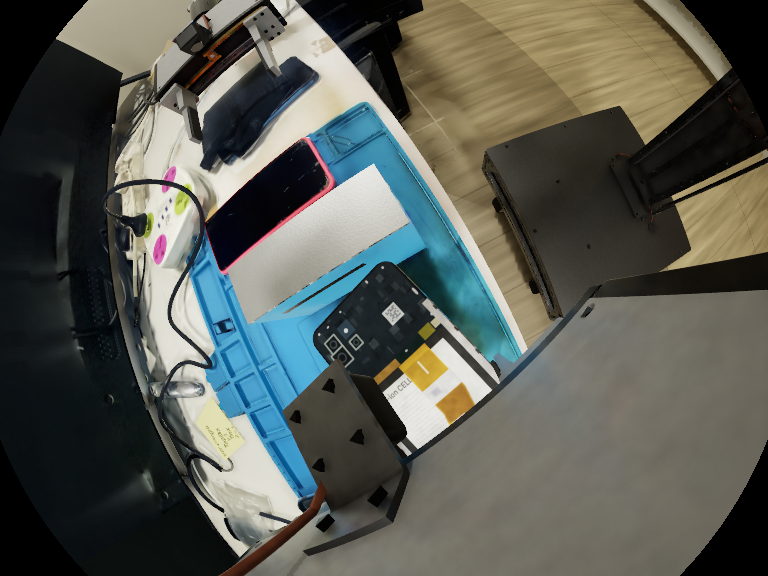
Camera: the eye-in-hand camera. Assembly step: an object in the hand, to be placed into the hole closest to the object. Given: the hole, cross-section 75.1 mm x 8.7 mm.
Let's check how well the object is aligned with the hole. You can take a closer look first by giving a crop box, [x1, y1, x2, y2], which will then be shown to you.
[220, 180, 580, 540]
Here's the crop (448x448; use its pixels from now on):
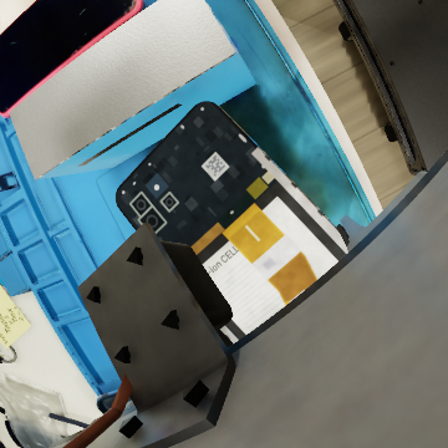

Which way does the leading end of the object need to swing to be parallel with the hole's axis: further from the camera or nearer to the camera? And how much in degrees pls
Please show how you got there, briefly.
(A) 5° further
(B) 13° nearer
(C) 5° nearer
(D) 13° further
If it were straight, the object would be seen about 82° from end-on
It's seen about 69° from end-on
Its back end leans 82 - 69 = 13° nearer to the camera, so its leading end points further from the camera
Answer: B

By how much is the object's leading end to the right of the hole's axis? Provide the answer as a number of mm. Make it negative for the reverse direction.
12.4

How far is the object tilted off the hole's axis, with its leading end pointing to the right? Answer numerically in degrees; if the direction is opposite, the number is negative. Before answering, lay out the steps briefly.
Leading end at (157, 148)
50 mm back along its center line: (223, 223)
If it were straight, that would be at (203, 235)
The difference has a component of 21.6 px to the right
At about 2.06 px/mm, that's 21.6 / 2.06 = 10.5 mm
Its back end leans asin(10.5 / 50) = 12° that way, so its leading end points to the left
Answer: -12
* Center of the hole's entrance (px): (126, 137)
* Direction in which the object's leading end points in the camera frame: [-0.65, -0.69, 0.31]
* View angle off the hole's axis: 78°
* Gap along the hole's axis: 17.6 mm
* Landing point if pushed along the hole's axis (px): (142, 117)
